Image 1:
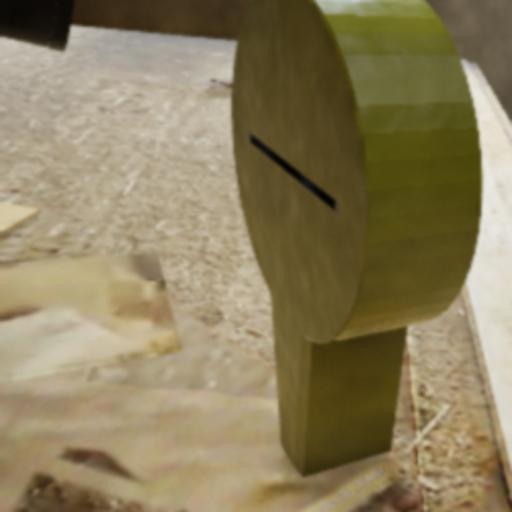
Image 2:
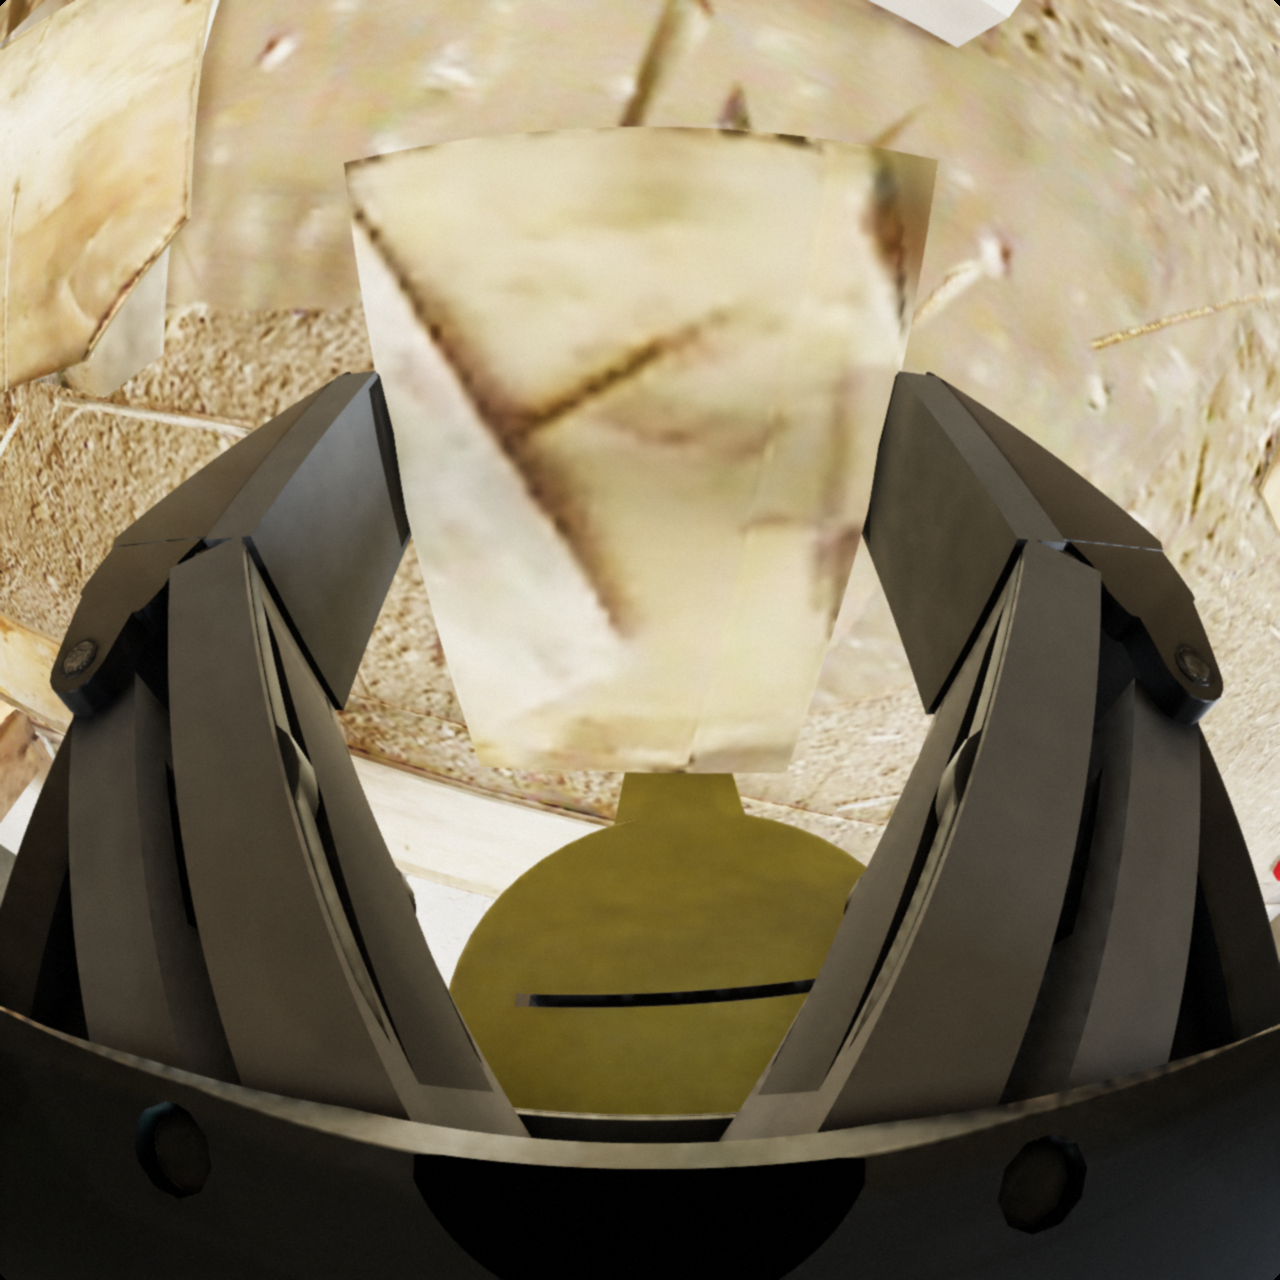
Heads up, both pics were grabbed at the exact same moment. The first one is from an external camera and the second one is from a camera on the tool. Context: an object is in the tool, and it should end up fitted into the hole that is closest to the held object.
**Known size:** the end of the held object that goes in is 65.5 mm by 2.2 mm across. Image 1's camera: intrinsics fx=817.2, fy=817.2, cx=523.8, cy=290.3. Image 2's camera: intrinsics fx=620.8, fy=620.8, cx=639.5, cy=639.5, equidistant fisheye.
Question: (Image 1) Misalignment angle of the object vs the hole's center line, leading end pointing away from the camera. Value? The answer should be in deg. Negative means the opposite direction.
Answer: -8
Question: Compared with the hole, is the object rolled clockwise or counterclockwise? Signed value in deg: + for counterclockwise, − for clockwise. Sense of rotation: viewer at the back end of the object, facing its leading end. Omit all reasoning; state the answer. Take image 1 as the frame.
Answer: 1
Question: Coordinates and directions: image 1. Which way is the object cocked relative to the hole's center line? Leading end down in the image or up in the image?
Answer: down
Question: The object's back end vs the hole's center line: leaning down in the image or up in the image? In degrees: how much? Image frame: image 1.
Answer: up, 3 degrees
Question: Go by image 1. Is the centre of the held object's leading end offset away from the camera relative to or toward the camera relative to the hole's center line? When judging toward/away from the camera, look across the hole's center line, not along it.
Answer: away
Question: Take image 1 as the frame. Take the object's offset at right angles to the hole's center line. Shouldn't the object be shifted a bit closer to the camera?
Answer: Yes
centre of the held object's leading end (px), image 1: (169, 297)
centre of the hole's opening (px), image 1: (288, 168)
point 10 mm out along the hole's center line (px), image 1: (254, 170)
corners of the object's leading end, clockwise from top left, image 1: (157, 253), (183, 344), (184, 351), (158, 259)
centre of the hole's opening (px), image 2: (685, 997)
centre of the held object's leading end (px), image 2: (633, 769)
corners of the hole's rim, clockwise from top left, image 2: (530, 994), (843, 974), (846, 986), (528, 1006)
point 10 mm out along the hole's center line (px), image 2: (682, 978)
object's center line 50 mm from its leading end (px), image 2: (637, 532)
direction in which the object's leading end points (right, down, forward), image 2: [-0.02, 0.83, 0.56]
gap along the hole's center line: 3.69 cm
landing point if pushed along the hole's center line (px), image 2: (654, 874)
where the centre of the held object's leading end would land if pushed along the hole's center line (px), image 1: (297, 277)
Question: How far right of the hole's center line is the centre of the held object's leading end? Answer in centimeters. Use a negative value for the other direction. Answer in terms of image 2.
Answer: -0.18
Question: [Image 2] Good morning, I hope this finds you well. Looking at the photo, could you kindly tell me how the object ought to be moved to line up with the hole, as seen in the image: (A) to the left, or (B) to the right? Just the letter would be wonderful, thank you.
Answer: B
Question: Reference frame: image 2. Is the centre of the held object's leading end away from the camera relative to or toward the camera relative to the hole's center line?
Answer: away
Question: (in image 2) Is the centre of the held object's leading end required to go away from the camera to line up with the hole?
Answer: no
